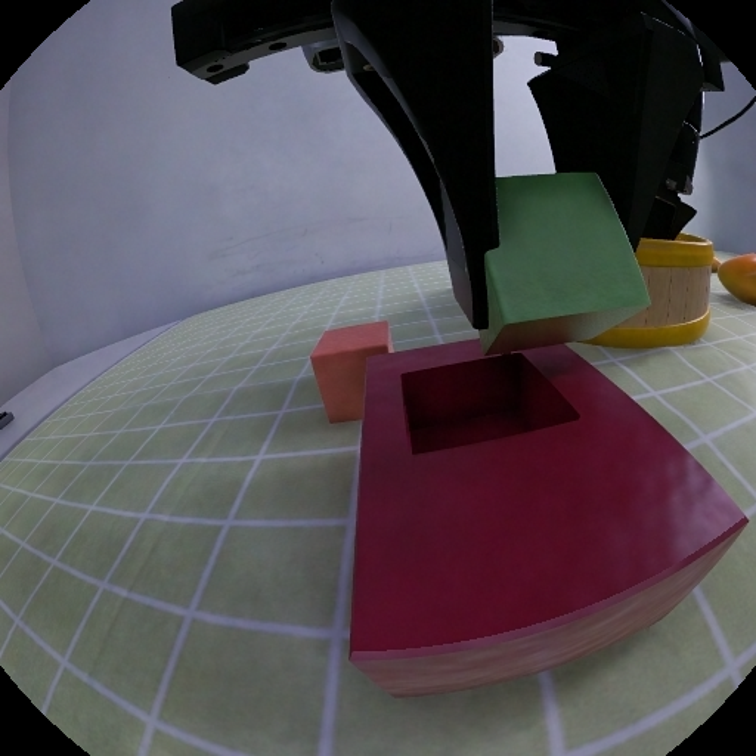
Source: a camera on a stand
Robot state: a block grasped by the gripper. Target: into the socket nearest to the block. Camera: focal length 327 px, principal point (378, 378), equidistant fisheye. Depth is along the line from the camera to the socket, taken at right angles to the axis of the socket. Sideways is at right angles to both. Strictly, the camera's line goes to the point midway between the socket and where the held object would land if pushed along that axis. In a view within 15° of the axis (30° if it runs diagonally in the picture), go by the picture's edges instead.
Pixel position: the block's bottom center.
(559, 333)
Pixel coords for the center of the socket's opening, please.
(478, 392)
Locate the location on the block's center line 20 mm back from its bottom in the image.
(537, 257)
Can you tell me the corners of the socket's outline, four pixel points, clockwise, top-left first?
(397, 372), (520, 352), (584, 419), (409, 455)
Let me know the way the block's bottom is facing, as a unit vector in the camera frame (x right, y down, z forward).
[0.14, 0.98, -0.14]
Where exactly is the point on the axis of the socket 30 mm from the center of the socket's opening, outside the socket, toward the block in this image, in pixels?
(469, 270)
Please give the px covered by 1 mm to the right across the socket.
3.9
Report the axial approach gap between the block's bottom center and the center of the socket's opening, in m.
0.0134
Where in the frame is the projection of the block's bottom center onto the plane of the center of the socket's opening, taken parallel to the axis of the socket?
(556, 382)
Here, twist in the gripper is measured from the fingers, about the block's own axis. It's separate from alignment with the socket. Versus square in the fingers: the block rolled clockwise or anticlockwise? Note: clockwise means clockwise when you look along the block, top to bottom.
clockwise
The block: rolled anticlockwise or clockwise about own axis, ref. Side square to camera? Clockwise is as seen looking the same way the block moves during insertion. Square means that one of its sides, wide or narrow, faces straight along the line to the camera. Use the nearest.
anticlockwise
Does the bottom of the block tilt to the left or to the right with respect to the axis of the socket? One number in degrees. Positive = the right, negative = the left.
12
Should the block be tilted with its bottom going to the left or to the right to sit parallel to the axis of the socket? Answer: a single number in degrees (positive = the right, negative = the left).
-12
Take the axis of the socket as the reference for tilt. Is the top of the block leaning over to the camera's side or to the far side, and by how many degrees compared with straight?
To the far side, 32 degrees.
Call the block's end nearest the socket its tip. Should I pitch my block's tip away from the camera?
Yes.
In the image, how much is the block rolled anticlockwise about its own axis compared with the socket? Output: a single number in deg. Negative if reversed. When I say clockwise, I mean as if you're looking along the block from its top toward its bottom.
-6
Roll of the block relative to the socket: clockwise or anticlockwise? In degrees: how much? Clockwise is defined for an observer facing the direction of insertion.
6° clockwise
